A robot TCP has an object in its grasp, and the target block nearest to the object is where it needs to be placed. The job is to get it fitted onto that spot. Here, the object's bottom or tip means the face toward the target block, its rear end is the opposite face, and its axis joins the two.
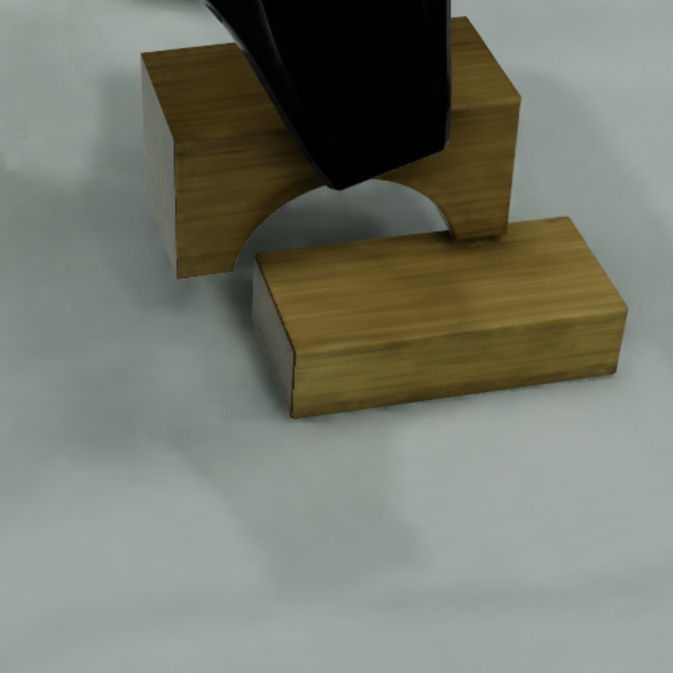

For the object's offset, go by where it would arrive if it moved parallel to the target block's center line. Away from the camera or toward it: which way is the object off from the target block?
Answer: away
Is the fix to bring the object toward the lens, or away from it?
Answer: Toward the lens, 16 mm.
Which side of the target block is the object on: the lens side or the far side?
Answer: the far side
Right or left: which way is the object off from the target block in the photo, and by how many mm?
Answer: Left, 21 mm
